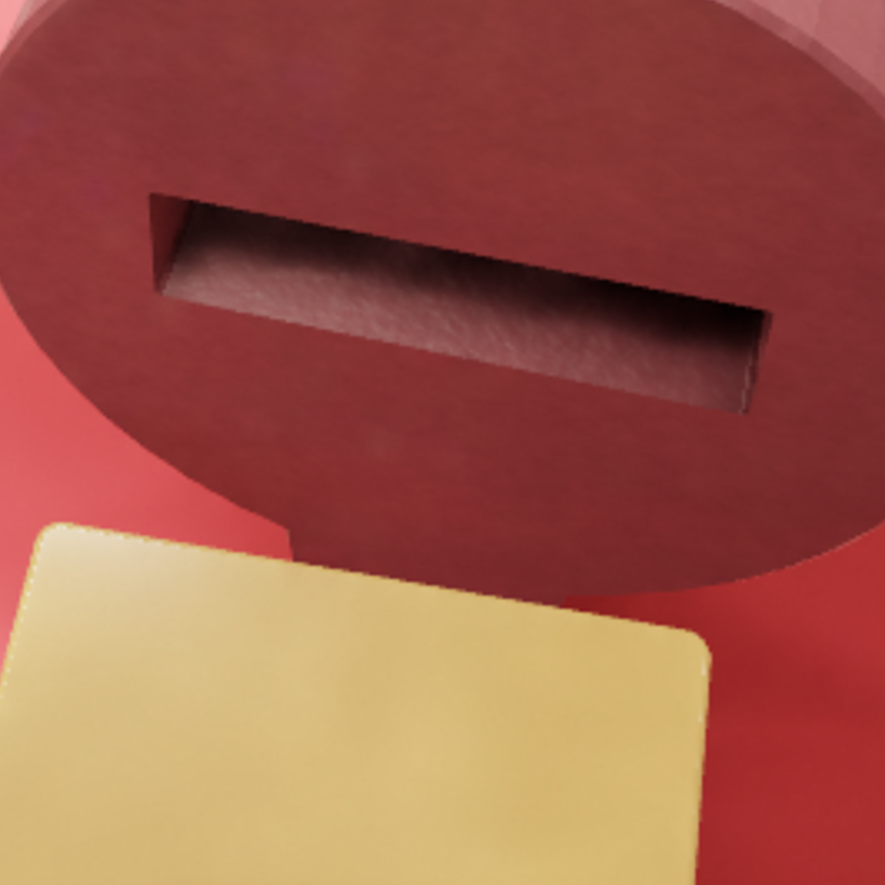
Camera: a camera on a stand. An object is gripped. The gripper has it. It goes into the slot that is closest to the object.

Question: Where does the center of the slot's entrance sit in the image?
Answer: [444, 302]
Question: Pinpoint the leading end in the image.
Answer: [363, 606]
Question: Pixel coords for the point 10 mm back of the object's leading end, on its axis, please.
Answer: [337, 760]
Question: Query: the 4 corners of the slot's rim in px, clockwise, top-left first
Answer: [148, 191], [774, 311], [748, 416], [155, 294]
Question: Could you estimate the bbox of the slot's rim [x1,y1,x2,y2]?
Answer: [148, 191, 774, 416]
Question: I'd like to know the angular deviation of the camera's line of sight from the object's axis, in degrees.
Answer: 65
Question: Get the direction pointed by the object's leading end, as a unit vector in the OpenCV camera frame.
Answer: [0.24, -0.80, 0.55]
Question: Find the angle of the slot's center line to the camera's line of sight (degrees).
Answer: 51
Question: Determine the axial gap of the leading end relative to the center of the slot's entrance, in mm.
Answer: 24.9
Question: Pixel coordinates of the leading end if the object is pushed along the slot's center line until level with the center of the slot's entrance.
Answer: [446, 301]
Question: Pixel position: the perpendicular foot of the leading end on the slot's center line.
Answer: [360, 607]
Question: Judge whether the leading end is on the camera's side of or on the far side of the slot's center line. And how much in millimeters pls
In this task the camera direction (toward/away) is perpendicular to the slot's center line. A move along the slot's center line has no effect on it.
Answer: 0.2 mm to the camera's side
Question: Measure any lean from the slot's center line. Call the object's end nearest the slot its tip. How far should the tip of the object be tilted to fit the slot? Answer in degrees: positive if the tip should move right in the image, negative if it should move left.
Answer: +5°
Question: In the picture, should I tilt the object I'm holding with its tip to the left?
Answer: No
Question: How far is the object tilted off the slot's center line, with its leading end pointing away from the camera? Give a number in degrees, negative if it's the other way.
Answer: -6
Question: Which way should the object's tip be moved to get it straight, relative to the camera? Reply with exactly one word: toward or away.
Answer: away
